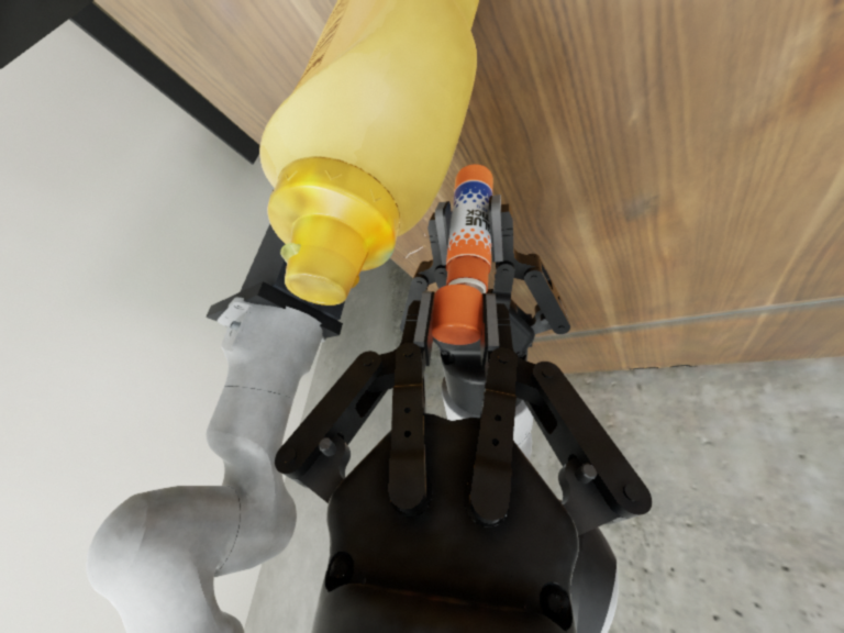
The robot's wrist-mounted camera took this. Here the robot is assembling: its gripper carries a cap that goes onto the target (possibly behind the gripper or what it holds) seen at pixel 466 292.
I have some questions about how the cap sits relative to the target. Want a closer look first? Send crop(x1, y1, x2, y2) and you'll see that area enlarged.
crop(410, 230, 520, 340)
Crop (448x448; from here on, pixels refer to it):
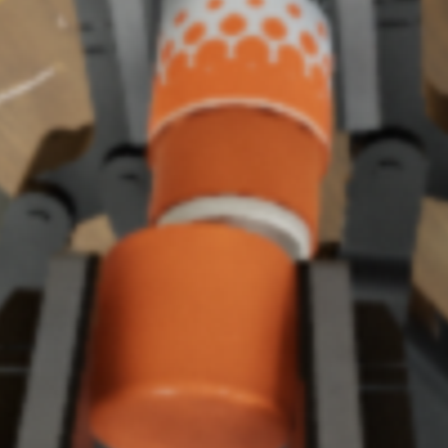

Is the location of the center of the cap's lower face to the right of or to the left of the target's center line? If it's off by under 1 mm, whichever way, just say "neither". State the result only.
left

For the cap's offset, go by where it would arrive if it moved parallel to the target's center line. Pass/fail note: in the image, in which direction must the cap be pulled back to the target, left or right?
Right

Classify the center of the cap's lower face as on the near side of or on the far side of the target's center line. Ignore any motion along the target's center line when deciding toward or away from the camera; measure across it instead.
near side

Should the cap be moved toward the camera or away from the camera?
away from the camera

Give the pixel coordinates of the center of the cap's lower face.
(197, 274)

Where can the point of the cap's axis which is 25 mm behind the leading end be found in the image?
(188, 438)

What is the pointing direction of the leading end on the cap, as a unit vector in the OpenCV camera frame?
[0.10, -0.89, 0.43]

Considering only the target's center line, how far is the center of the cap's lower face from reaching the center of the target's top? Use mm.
6 mm

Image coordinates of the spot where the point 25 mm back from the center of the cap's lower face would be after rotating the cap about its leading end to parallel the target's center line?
(186, 437)

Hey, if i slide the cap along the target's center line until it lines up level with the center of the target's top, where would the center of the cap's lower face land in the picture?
(200, 236)
